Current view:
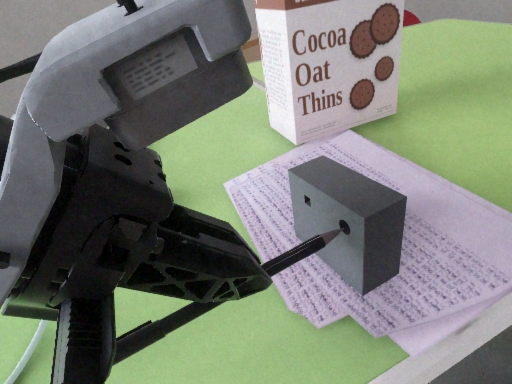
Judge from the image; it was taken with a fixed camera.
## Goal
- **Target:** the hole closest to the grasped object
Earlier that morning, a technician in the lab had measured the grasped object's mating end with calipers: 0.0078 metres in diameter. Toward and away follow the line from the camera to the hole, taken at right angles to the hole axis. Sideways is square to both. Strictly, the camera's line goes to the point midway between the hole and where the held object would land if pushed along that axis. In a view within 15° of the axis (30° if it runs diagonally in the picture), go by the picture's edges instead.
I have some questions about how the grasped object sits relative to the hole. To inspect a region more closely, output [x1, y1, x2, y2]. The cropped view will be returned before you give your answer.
[280, 190, 380, 290]
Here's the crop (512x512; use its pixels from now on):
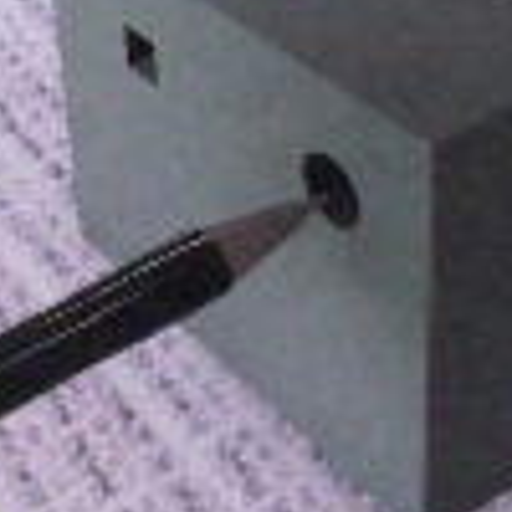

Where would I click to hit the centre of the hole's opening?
[331, 190]

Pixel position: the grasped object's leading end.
[326, 196]

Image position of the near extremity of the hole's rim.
[351, 180]

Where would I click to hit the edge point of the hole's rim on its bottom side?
[352, 228]

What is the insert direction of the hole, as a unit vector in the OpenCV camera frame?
[0.87, -0.36, 0.33]

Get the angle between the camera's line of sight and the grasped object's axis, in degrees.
62.5°

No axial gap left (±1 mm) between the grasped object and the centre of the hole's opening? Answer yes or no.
yes

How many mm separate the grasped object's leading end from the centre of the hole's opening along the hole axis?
0.7 mm

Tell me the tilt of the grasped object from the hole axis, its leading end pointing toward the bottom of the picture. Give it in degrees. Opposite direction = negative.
-1.3

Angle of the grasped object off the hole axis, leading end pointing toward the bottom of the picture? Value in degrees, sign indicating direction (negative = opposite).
-1.3

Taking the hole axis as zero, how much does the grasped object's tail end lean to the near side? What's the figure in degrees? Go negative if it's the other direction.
-2.8

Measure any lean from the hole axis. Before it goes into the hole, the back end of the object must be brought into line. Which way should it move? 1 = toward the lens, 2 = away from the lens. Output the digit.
1

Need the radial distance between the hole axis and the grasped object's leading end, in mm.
0.5 mm
